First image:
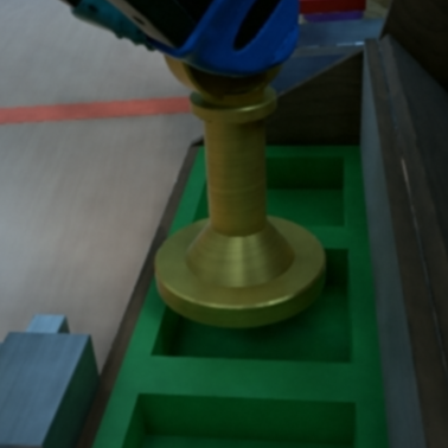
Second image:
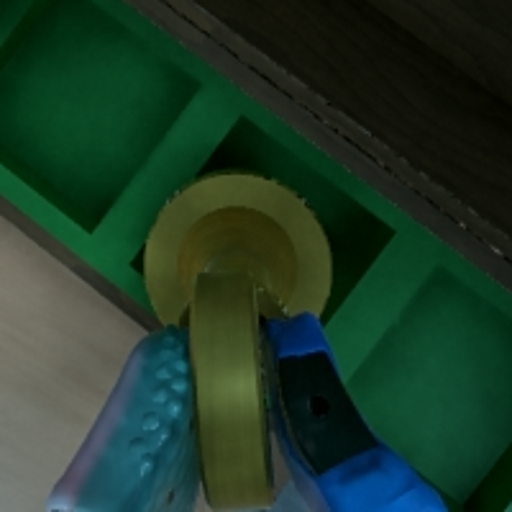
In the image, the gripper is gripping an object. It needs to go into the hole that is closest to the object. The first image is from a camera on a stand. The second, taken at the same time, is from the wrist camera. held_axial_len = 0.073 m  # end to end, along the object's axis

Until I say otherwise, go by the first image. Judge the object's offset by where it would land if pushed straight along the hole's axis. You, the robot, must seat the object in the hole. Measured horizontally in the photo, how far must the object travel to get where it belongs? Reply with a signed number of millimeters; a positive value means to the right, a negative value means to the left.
+4.0 mm
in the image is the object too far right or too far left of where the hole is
too far left
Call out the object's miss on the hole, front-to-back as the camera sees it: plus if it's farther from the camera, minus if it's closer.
+3.8 mm
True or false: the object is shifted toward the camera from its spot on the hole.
False
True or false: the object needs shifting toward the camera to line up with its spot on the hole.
True
